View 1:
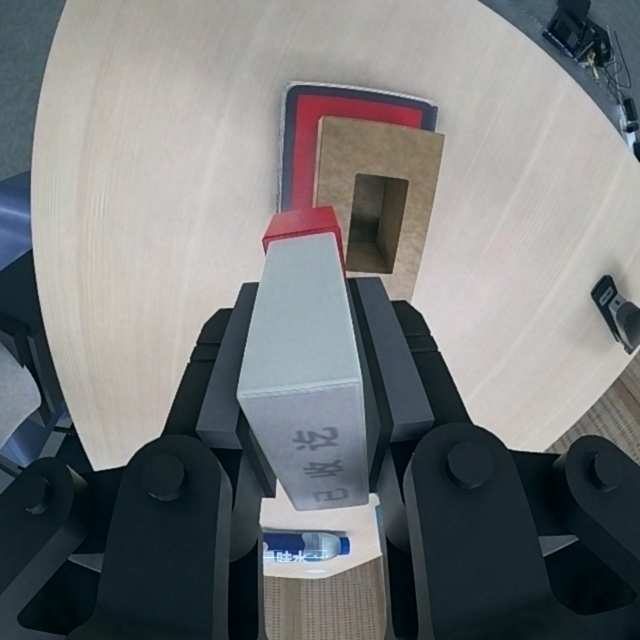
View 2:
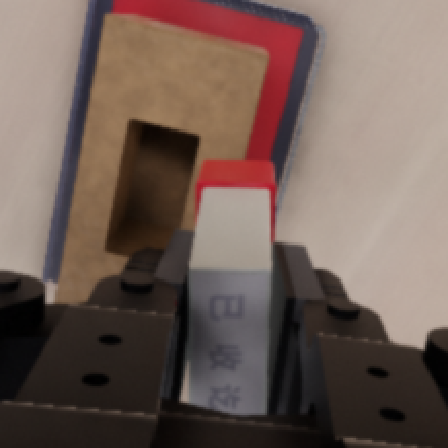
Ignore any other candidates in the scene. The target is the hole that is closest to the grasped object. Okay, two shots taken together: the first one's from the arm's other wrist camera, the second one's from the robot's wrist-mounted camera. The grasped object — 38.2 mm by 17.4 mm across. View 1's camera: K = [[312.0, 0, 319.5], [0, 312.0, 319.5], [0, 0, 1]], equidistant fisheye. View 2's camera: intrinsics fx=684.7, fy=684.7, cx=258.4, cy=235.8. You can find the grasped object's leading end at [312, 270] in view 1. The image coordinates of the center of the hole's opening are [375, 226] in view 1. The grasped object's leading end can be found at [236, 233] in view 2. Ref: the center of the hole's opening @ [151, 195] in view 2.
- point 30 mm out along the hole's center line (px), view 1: [393, 255]
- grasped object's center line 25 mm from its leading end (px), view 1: [313, 313]
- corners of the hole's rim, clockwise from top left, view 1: [355, 172], [409, 179], [392, 274], [344, 271]
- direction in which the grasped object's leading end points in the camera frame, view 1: [-0.03, -0.55, 0.84]
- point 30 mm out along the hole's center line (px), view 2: [135, 223]
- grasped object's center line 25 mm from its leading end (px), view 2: [234, 270]
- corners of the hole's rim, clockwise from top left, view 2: [129, 118], [201, 135], [171, 266], [103, 251]
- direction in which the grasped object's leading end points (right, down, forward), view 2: [-0.01, -0.33, 0.95]
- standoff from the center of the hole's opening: 34.8 mm
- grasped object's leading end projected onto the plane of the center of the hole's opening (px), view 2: [238, 199]
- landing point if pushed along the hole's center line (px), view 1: [311, 233]
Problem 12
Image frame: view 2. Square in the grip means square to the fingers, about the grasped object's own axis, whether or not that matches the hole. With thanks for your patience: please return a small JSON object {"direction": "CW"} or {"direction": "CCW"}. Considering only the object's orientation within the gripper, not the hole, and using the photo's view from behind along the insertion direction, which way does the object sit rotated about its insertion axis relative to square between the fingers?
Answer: {"direction": "CCW"}
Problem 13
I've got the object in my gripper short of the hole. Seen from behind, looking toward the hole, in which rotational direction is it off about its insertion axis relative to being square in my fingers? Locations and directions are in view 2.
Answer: Counter-clockwise
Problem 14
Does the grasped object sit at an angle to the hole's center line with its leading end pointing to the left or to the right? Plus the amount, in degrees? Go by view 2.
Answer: 0 degrees
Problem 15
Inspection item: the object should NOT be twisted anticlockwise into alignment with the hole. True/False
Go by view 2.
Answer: True
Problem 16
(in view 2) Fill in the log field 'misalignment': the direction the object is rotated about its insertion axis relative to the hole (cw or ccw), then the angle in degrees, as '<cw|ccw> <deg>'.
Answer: ccw 12
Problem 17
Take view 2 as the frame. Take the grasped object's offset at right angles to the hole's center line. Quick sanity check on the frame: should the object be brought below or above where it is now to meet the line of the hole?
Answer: Above
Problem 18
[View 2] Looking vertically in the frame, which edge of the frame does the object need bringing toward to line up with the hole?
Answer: The top edge
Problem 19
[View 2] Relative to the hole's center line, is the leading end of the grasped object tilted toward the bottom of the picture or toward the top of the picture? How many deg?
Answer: 1 degree up
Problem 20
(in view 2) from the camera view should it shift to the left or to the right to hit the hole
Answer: to the left
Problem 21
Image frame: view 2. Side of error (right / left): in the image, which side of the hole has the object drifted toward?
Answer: Right
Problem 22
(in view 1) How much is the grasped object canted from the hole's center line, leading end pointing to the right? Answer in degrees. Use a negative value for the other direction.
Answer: -1
